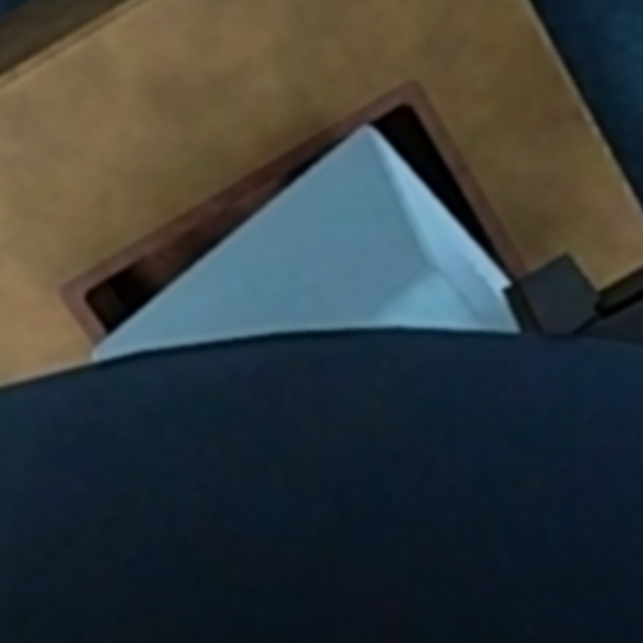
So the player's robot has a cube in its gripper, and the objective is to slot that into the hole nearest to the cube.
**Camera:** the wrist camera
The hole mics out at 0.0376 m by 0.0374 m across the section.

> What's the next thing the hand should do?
Turn the cube 10° clockwise, as seen from its rear end. Then push it straight in.
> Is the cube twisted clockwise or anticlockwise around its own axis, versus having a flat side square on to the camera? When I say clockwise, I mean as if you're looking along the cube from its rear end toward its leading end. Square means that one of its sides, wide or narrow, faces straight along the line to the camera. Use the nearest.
Anticlockwise
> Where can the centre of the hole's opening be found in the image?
(336, 341)
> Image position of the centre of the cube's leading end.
(340, 356)
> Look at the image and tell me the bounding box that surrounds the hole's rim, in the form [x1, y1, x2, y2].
[79, 99, 575, 562]
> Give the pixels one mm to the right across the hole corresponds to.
9.8
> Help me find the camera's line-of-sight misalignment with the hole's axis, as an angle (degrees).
27°
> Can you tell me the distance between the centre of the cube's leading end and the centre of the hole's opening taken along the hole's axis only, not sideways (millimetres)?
3.8 mm
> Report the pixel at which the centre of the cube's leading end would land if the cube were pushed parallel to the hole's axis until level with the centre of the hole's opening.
(334, 340)
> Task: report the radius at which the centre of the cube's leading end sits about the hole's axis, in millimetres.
0.1 mm
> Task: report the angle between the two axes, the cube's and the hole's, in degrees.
1°
